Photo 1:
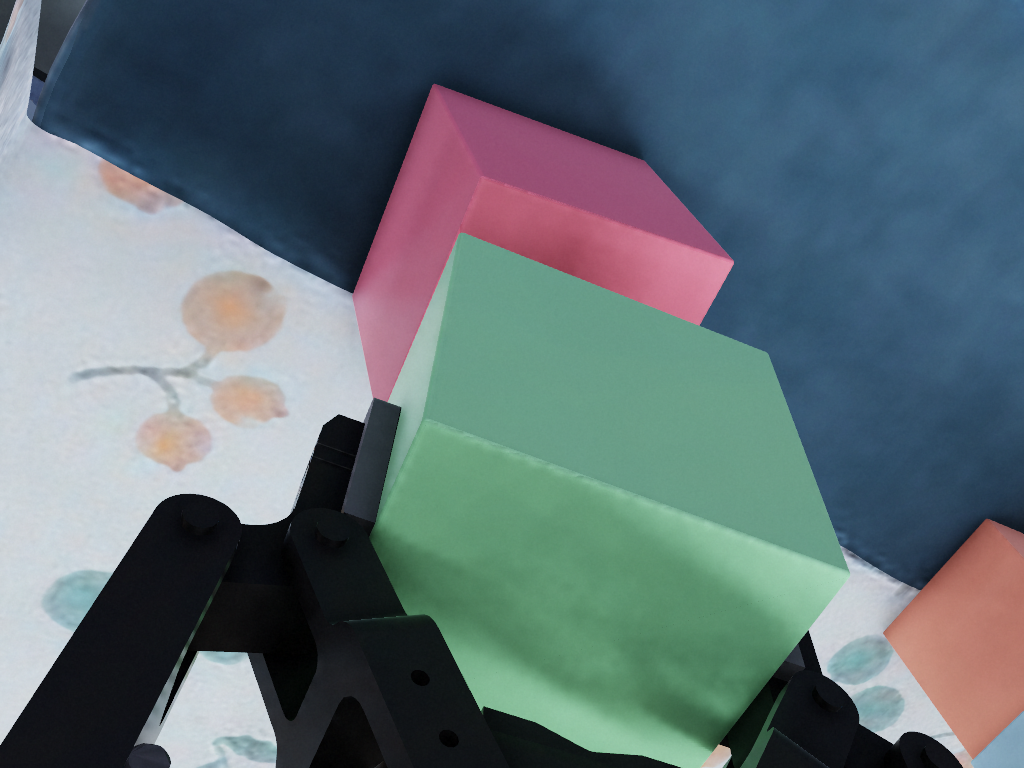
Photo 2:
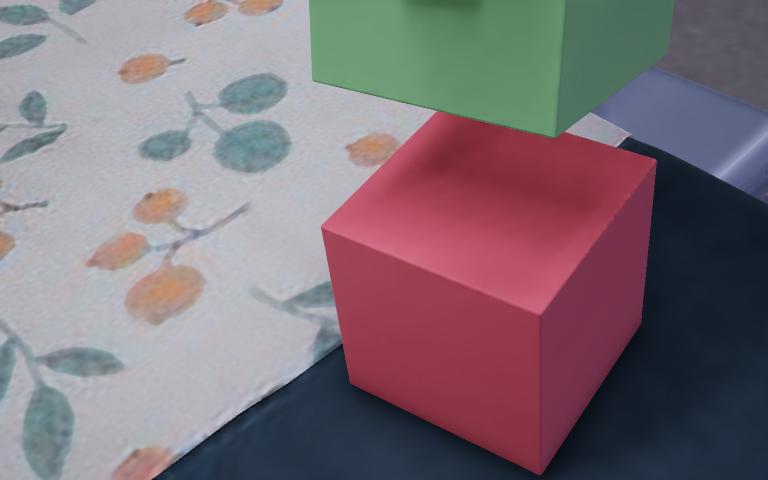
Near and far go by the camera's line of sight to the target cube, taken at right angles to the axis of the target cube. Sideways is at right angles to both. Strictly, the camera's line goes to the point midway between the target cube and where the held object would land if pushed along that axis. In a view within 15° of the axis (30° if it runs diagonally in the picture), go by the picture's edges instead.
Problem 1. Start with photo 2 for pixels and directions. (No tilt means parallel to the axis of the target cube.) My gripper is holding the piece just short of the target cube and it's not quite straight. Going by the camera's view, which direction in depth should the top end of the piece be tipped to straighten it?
Toward the camera

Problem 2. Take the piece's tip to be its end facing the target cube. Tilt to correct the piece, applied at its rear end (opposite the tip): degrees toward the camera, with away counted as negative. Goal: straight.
14°

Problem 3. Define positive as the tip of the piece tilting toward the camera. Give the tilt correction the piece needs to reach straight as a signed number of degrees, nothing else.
-14

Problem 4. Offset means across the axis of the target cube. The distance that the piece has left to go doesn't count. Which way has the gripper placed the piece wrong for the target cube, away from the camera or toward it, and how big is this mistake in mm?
Away from the camera, 10.2 mm.

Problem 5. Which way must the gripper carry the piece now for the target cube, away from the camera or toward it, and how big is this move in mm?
Toward the camera, 10.2 mm.

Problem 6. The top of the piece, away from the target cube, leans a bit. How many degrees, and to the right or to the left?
4° to the right

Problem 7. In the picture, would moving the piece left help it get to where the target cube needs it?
Yes
